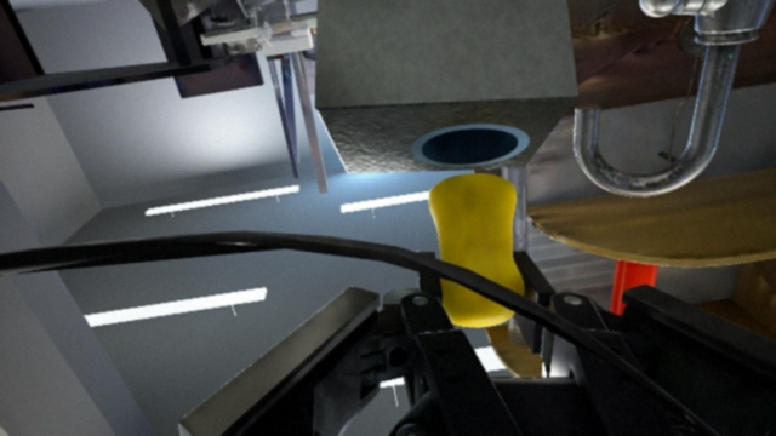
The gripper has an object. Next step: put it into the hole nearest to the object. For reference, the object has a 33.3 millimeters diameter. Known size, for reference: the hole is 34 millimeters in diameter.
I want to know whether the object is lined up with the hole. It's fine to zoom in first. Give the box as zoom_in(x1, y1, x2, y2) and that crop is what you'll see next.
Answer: zoom_in(290, 100, 620, 430)
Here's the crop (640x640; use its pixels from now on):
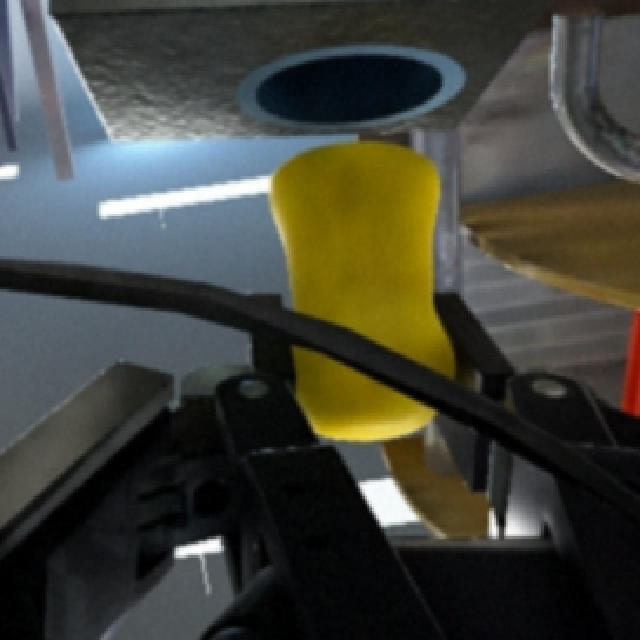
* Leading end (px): (350, 175)
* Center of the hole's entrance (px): (346, 92)
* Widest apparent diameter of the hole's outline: 188 px
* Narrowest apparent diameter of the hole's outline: 68 px
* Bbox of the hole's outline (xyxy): [255, 54, 443, 123]
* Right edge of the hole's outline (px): (443, 84)
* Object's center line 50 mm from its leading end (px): (369, 429)
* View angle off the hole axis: 68.8 degrees
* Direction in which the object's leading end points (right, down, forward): [0.01, -0.93, 0.37]
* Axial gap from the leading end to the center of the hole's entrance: 11 mm
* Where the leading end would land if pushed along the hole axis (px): (347, 121)
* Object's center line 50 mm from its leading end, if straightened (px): (365, 431)
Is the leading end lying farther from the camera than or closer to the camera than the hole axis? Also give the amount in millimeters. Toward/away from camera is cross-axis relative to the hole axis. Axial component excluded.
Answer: Farther, 16 mm
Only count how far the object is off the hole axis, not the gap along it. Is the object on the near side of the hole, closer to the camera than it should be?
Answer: No
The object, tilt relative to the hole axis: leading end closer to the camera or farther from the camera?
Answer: Farther
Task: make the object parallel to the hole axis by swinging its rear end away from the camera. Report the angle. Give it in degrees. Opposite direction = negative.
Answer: 9.2
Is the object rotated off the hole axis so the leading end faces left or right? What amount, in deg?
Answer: Left, 0.7 degrees
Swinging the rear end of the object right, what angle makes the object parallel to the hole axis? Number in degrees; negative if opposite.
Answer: -0.7
